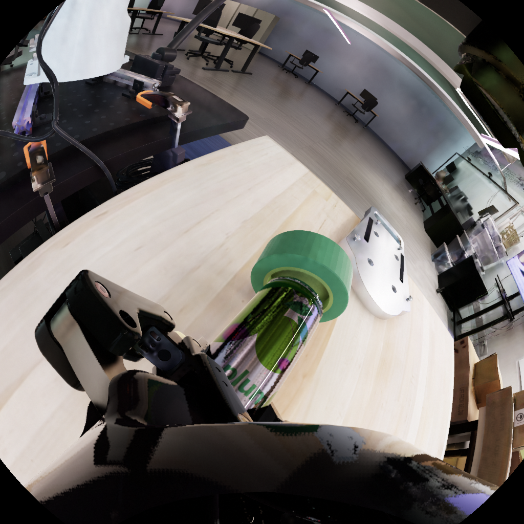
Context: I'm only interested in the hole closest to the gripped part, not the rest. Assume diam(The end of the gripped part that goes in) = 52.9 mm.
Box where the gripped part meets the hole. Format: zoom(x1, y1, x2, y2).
zoom(150, 210, 390, 450)
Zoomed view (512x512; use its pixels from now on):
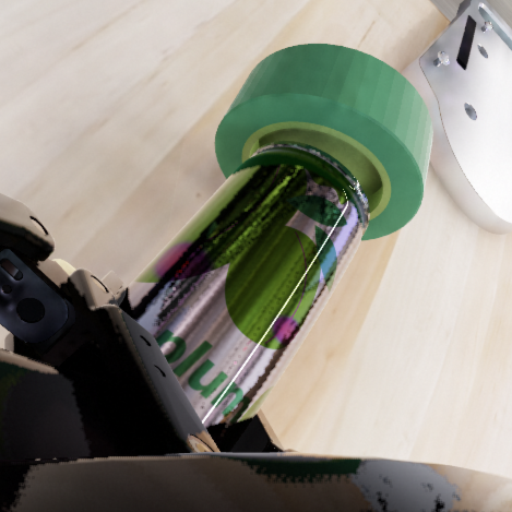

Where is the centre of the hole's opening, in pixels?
(314, 179)

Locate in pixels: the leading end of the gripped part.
(306, 196)

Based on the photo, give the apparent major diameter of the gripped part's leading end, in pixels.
135 px

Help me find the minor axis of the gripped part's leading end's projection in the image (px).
87 px

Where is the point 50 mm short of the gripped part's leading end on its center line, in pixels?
(234, 294)

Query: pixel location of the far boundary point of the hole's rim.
(300, 214)

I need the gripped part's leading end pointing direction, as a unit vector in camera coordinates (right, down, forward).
[0.54, -0.52, 0.67]

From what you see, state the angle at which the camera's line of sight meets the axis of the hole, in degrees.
53 degrees

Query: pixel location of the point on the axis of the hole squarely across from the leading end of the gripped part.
(307, 196)

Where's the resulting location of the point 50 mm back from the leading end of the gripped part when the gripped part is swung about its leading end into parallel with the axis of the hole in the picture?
(258, 313)

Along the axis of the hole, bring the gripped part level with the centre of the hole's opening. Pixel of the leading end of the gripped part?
(313, 179)

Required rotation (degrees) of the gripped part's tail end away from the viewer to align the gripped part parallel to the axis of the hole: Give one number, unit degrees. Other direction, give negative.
5

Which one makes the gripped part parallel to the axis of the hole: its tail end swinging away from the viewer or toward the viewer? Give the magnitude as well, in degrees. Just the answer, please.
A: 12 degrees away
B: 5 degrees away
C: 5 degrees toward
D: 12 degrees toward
B

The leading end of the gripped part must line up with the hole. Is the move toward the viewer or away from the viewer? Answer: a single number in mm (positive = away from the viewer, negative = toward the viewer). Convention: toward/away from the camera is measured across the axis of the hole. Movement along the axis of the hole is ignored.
-0.1

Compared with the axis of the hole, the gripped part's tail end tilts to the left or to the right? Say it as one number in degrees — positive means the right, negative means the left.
-11

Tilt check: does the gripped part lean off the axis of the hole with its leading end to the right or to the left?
Right
